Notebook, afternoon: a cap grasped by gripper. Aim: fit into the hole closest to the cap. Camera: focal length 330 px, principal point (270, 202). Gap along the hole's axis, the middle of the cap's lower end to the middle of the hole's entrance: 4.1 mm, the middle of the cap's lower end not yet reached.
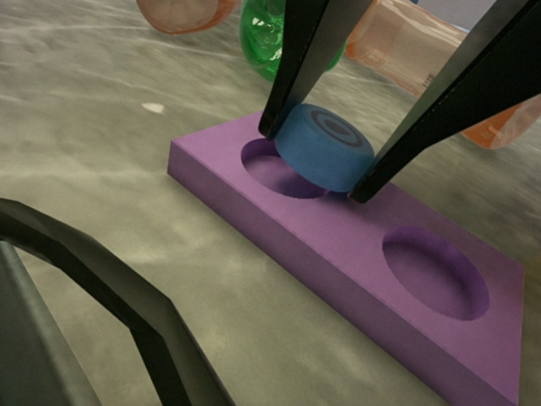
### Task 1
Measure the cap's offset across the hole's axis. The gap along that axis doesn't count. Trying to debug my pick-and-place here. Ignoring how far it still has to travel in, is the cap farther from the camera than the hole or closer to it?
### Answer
Farther
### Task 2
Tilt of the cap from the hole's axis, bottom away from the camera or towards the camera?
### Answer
Towards
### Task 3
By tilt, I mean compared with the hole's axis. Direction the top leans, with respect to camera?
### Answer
Away from the camera.
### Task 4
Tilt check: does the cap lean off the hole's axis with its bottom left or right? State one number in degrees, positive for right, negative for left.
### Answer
-8.5
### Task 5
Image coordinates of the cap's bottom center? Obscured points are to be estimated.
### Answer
(315, 160)
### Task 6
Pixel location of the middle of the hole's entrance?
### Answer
(287, 165)
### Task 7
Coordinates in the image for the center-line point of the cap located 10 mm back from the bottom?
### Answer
(330, 138)
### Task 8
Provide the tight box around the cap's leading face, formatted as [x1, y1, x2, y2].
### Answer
[274, 132, 353, 192]
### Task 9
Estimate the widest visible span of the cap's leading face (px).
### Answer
92 px
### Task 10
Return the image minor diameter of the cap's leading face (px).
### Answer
37 px
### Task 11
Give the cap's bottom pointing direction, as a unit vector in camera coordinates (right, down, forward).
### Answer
[-0.45, 0.70, 0.56]
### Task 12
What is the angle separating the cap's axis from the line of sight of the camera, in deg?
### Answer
66.6°
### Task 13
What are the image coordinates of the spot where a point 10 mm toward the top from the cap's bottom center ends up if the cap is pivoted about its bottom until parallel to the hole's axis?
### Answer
(326, 137)
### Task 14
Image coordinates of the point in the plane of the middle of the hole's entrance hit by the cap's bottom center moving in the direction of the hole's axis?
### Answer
(311, 169)
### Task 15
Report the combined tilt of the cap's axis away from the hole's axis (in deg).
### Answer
10.0°
